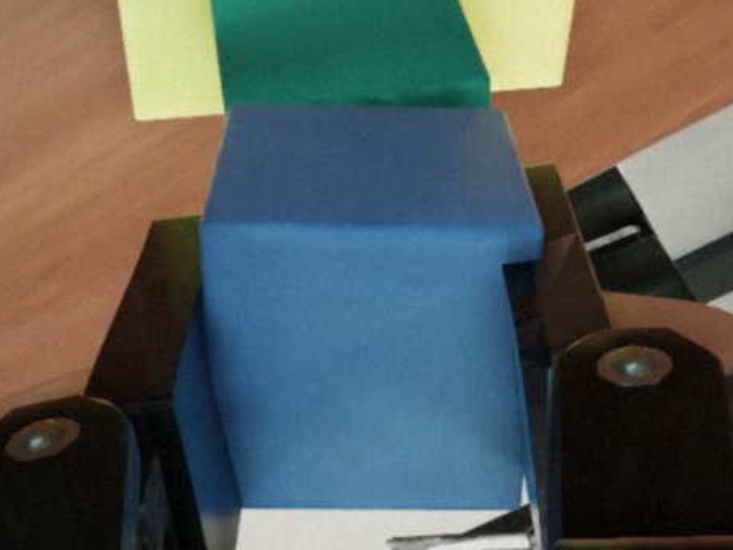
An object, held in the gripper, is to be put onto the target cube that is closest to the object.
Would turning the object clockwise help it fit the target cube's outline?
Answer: No.

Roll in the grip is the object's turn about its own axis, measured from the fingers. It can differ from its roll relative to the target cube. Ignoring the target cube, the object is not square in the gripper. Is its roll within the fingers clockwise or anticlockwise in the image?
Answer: Clockwise

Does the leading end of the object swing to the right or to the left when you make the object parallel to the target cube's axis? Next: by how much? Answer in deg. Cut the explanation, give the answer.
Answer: left, 5°

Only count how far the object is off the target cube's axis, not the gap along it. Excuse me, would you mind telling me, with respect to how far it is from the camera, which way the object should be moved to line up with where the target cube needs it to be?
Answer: Farther from the camera

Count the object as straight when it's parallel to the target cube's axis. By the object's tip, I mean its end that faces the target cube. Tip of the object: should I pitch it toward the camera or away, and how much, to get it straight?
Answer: Toward, 19°

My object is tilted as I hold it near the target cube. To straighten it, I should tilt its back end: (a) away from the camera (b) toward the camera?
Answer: a

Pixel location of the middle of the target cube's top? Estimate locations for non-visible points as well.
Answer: (369,196)

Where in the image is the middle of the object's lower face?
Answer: (366,232)

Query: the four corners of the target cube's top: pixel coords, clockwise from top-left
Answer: (223,118), (493,75), (494,261), (260,302)

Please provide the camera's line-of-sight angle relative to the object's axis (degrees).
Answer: 26°

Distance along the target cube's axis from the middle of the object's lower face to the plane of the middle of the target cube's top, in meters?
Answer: 0.0081 m

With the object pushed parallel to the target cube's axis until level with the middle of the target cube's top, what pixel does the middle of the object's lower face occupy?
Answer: (354,184)
